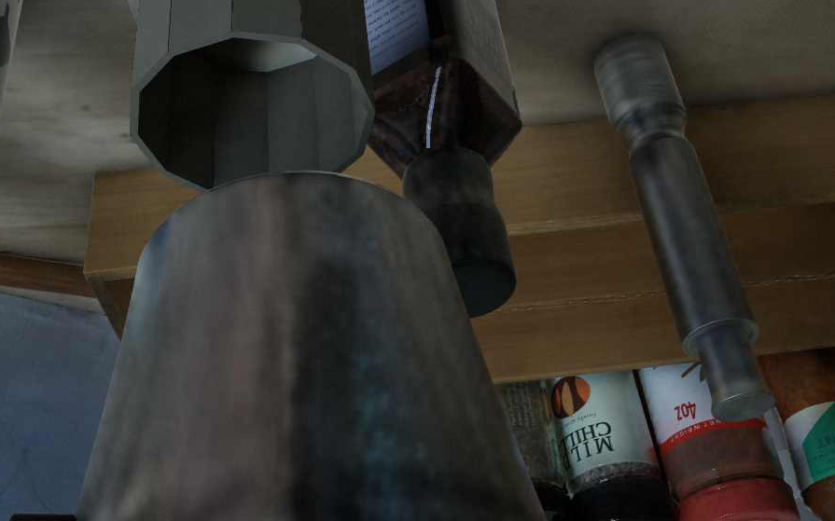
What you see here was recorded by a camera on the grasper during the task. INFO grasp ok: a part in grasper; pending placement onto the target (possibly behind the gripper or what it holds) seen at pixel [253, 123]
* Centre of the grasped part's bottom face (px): (294, 280)
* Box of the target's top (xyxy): [128, 32, 372, 200]
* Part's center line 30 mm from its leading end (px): (302, 450)
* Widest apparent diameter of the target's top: 245 px
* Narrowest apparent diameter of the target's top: 168 px
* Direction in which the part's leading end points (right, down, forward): [-0.10, -0.74, 0.67]
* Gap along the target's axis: 33 mm
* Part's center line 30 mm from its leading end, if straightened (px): (301, 458)

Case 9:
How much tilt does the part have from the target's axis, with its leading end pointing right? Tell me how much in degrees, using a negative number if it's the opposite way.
0

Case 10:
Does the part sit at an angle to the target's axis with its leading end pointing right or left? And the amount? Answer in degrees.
0°

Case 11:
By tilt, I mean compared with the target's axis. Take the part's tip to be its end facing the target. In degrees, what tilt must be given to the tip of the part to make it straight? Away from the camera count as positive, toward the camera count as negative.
-4°

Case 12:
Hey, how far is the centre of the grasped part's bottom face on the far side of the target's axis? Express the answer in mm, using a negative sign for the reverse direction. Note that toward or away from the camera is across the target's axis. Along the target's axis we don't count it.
0
